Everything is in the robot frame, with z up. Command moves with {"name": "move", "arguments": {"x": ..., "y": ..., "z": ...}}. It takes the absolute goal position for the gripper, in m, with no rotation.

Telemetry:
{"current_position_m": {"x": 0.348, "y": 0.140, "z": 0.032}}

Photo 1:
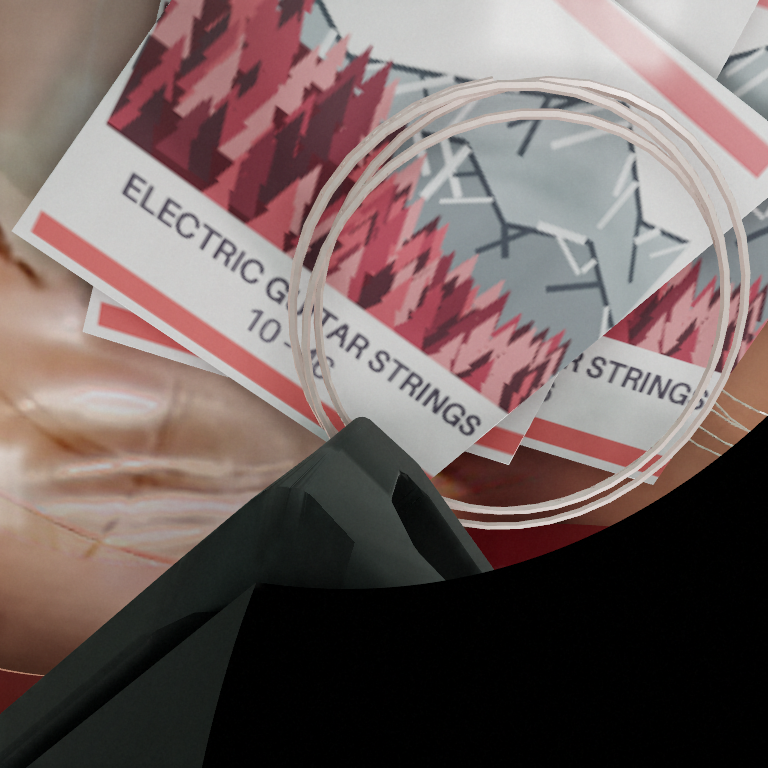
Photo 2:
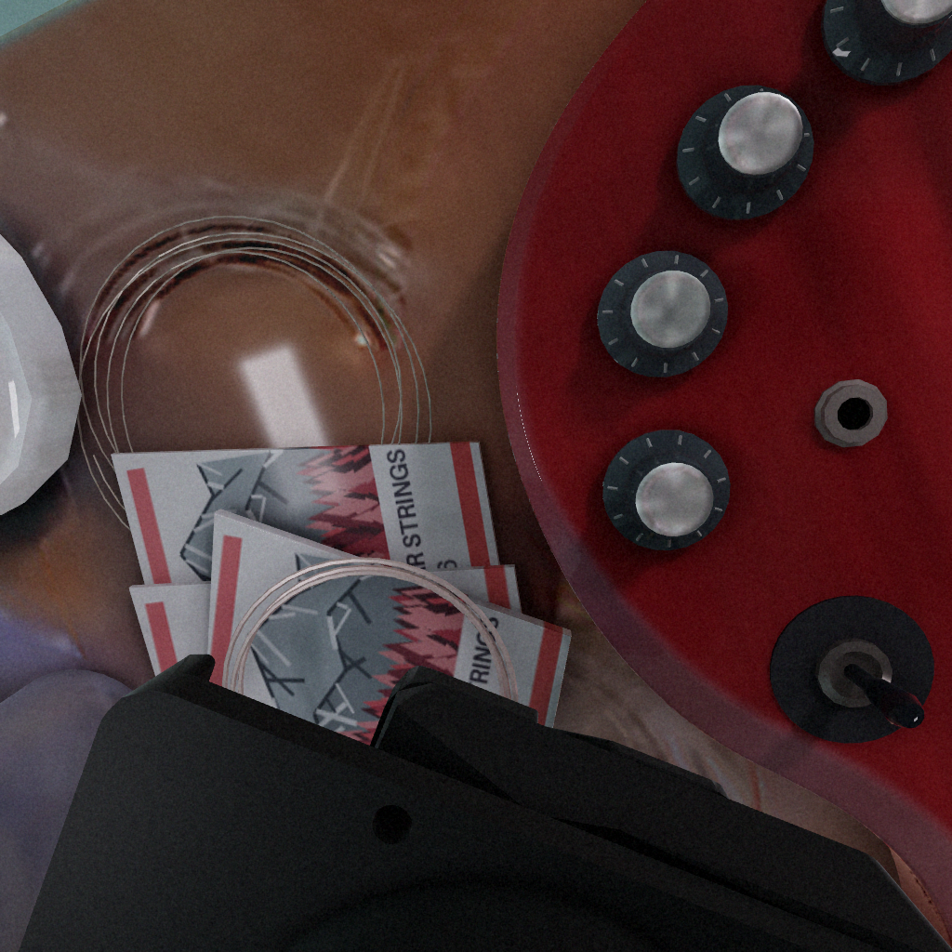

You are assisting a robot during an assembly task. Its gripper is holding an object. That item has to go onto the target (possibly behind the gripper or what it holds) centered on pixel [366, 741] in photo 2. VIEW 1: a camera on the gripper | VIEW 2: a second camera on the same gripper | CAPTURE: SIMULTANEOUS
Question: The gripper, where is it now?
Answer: {"x": 0.348, "y": 0.140, "z": 0.032}
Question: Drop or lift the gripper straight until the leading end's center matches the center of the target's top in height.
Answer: {"name": "move", "arguments": {"x": 0.348, "y": 0.140, "z": 0.007}}
